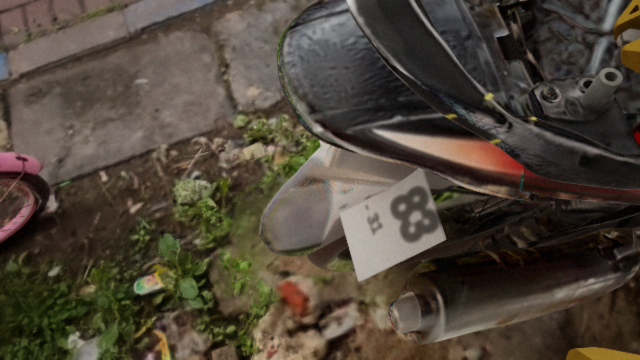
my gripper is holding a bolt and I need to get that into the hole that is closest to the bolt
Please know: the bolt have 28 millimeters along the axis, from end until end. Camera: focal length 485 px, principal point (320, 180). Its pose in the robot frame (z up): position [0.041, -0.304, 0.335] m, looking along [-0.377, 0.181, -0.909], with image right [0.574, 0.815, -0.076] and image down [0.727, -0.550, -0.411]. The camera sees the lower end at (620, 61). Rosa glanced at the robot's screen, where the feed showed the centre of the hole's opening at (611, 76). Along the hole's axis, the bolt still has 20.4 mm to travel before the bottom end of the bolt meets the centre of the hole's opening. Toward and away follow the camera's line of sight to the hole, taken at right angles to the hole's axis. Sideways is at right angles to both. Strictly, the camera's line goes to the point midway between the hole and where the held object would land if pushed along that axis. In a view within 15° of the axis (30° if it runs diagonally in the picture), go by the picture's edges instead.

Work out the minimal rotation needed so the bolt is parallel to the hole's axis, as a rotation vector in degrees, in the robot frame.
[-10, 6, 0]
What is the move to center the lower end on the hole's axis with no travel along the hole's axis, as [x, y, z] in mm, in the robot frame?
[-0.1, 5.1, 0.0]
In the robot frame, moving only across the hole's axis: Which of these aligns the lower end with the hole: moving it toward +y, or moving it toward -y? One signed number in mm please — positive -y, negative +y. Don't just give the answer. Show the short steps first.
Move to the right ≈ 1.1 mm, along [0.97, 0.23, 0.00]
Move further from the camera ≈ 5.0 mm, along [-0.23, 0.97, 0.00]
y: 1.1 × 0.23 + 5.0 × 0.97 = 5.1 mm
Answer: -5.1
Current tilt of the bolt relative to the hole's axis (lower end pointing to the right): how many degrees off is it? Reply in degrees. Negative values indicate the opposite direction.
8
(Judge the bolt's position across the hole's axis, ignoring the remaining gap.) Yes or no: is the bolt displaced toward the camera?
Yes
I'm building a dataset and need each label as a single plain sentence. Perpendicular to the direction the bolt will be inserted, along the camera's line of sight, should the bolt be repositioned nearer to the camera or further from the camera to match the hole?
It should be repositioned further from the camera.
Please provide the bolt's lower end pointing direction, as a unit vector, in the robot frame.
[0.10, 0.18, -0.98]
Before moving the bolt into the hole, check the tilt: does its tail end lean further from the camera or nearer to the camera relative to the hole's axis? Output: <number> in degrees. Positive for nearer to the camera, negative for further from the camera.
9
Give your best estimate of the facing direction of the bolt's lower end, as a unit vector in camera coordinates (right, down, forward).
[0.28, 0.38, 0.88]
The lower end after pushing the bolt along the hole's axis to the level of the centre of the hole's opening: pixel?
(605, 80)
